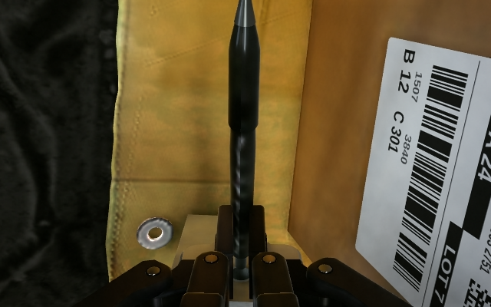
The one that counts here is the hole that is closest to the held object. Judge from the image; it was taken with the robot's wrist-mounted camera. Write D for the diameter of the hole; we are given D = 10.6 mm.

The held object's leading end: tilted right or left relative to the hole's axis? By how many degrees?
Right, 0.4°

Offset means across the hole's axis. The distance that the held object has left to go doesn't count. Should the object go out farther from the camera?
No

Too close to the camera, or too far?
Too far.

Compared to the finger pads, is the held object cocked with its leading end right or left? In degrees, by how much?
Left, 1.5°

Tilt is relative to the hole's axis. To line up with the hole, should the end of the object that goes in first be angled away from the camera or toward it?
toward
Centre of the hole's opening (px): (240, 273)
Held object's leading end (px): (240, 264)
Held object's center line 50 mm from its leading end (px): (241, 201)
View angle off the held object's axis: 31.6°
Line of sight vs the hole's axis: 52.7°
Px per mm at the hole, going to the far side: 1.2
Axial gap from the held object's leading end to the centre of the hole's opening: 2.5 mm
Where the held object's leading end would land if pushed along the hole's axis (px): (240, 268)
